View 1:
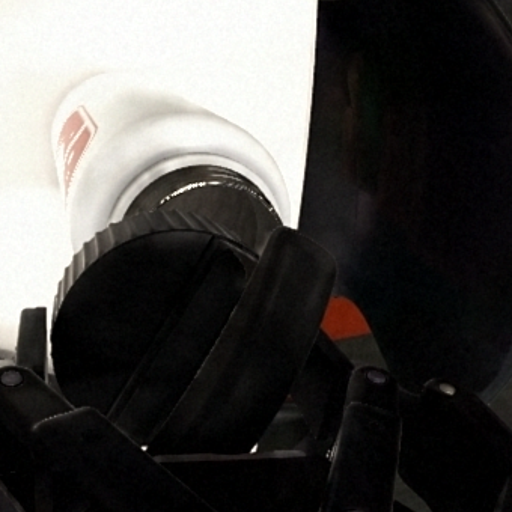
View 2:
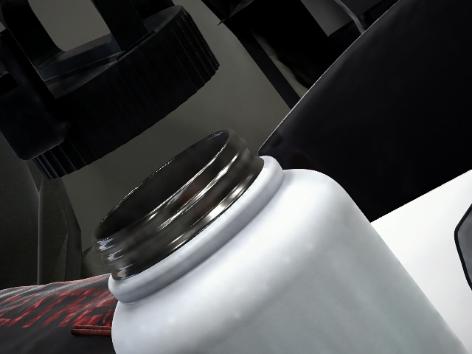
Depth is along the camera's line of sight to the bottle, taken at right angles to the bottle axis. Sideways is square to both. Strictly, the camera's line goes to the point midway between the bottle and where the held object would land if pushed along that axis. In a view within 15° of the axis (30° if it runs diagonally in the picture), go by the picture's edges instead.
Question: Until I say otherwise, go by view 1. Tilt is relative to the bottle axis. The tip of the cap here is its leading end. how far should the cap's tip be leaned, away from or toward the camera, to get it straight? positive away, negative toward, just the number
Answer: -5°

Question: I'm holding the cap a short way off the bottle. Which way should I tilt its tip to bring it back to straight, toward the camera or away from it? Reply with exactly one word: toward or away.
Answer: toward

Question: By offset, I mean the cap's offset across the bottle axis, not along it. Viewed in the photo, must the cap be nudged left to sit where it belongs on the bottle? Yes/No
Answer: No
